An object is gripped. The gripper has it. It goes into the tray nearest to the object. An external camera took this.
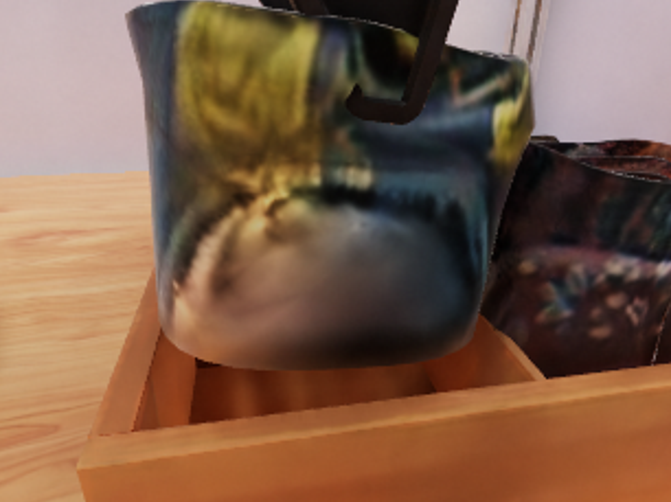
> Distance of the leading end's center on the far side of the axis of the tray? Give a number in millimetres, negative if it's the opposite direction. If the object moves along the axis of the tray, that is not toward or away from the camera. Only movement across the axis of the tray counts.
5.6

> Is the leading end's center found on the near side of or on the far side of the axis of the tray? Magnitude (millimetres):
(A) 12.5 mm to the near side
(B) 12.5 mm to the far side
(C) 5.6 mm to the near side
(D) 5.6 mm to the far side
D

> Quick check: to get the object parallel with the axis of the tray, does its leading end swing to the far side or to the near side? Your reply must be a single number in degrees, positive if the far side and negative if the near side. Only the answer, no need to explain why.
0

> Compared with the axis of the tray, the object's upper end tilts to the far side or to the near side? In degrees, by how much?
0 degrees

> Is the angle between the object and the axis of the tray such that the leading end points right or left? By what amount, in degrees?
4 degrees left

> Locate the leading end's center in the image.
(320, 283)

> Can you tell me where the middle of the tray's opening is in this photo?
(327, 307)

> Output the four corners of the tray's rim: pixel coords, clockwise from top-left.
(181, 256), (423, 245), (539, 382), (130, 436)

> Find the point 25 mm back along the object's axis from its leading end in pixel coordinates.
(327, 196)

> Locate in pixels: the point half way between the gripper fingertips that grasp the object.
(306, 87)

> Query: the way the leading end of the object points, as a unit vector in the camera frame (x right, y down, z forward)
[-0.13, 0.91, 0.41]

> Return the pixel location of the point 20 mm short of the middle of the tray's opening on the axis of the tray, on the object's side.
(328, 238)

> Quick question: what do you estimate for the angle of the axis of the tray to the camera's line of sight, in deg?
61

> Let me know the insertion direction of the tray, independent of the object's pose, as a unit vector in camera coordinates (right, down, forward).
[-0.06, 0.90, 0.42]

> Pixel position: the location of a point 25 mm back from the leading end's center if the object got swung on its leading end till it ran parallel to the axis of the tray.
(320, 195)

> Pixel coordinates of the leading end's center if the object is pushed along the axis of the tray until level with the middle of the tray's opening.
(320, 298)
